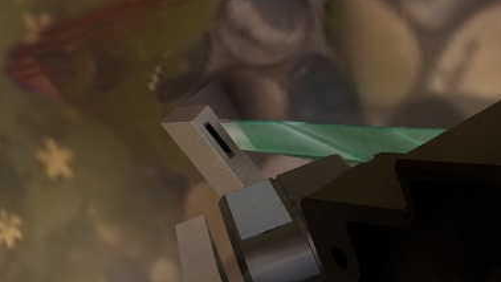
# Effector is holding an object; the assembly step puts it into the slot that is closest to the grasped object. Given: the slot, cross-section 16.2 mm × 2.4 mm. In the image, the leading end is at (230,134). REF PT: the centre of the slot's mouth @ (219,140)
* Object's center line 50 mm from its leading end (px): (286,140)
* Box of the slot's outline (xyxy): [206, 124, 232, 155]
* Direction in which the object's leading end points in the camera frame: [-0.39, 0.00, 0.92]
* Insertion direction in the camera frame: [-0.48, 0.05, 0.87]
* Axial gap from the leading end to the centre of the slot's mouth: 3.0 mm
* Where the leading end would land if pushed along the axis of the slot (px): (227,134)
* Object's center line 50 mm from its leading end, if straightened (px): (298,133)
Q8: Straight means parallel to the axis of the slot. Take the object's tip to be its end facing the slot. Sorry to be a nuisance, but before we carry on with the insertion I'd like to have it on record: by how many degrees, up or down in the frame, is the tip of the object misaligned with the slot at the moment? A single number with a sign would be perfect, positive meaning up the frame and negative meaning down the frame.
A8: +2.9°
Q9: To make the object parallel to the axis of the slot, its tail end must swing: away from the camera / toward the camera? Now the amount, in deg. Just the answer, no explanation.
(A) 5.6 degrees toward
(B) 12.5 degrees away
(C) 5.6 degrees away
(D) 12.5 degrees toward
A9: C
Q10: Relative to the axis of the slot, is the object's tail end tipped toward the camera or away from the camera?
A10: Toward
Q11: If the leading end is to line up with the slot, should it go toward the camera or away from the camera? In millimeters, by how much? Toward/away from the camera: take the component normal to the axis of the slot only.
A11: Toward, 3.6 mm
